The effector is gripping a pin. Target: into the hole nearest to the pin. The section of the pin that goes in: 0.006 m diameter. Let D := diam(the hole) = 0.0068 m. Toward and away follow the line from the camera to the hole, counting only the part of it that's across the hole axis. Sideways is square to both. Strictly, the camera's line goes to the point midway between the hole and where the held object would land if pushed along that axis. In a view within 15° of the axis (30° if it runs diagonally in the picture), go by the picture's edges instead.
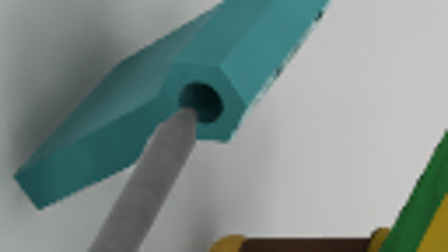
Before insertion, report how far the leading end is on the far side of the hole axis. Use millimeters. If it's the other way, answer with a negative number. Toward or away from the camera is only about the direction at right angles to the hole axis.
-2.7
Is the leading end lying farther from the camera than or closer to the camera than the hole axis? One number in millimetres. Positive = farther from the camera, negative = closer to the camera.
-2.7
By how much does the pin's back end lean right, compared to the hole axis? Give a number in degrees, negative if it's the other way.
6
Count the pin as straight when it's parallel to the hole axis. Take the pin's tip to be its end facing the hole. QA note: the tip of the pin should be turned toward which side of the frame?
Right
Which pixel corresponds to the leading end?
(188, 113)
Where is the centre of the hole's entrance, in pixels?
(200, 103)
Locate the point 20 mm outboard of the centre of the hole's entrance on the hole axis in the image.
(144, 172)
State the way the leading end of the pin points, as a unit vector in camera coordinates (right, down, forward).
[0.38, -0.63, 0.68]
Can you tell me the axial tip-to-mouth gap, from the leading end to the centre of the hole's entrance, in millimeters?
7.2 mm
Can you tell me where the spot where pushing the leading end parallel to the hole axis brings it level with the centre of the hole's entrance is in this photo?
(208, 89)
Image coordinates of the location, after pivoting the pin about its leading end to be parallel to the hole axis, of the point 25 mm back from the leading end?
(113, 206)
